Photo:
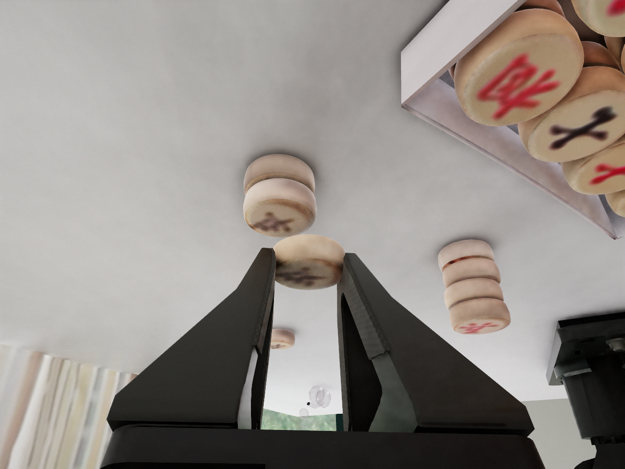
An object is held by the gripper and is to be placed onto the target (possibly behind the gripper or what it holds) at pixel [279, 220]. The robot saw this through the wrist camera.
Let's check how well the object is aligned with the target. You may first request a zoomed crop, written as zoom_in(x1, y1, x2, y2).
zoom_in(200, 110, 430, 340)
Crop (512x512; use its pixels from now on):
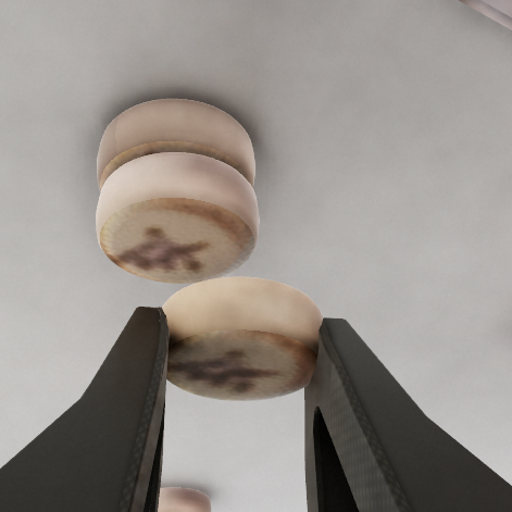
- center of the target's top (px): (177, 246)
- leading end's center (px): (240, 314)
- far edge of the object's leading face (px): (237, 351)
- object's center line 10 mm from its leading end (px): (239, 371)
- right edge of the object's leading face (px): (321, 316)
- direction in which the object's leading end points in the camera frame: [0.01, -0.85, 0.52]
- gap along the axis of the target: 10.5 mm
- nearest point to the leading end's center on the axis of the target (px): (175, 302)
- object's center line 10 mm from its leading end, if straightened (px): (241, 371)
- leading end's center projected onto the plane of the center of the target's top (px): (240, 259)
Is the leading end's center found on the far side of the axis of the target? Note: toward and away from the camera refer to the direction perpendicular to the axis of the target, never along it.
yes
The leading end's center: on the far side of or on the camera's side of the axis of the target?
far side
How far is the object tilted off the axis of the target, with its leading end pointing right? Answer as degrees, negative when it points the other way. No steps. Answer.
1
